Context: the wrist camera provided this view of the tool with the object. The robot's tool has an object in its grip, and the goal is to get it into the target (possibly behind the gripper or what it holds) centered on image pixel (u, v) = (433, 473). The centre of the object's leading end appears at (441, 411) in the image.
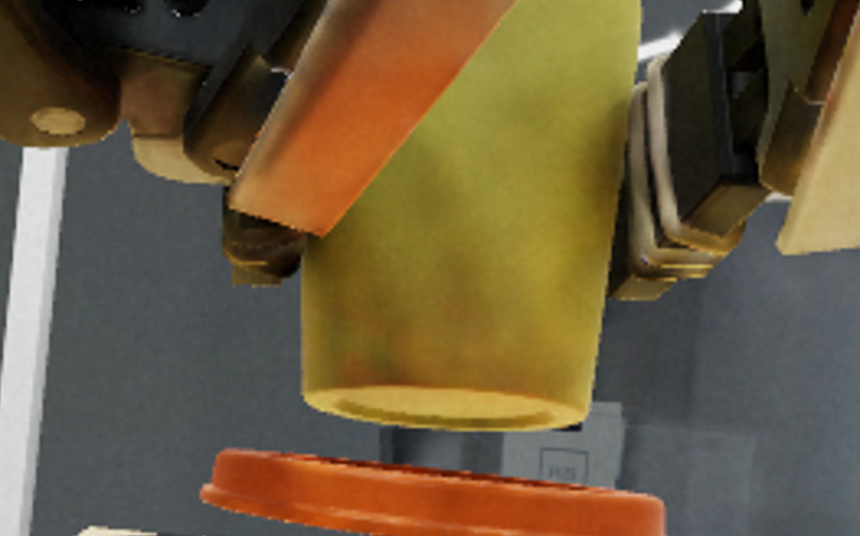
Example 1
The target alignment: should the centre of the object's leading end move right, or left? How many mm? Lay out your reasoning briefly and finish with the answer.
Leading end at (441, 411), target at (433, 473)
Gap along the axis ≈ 7.7 mm
Pushed straight in, it lands at (436, 470)
Its miss has a component of 2.9 px right
Scale that way ≈ 8.4 px/mm
Offset = 2.9 / 8.4 = 0.3 mm
Answer: 0.3 mm left
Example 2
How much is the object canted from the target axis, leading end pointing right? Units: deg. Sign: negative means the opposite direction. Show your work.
Leading end at (441, 411)
30 mm back along its center line: (455, 190)
If it were straight, that would be at (462, 183)
The difference has a component of 6.0 px left
At about 7.74 px/mm, that's 6.0 / 7.74 = 0.8 mm
Its top leans asin(0.8 / 30) = 2° that way, so its leading end points right
Answer: 2
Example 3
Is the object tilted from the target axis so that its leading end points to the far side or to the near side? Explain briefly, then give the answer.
If it were straight, the object would be seen about 92° from end-on
It's seen about 99° from end-on
Its top leans 99 - 92 = 7° to the far side, so its leading end points to the near side
Answer: Near side
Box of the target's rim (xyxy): [264, 455, 616, 492]
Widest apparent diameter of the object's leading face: 288 px
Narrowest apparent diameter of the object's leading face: 43 px
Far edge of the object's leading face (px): (440, 430)
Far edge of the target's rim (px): (433, 470)
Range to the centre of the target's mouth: 13.9 cm
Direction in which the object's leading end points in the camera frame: [-0.10, 0.98, -0.16]
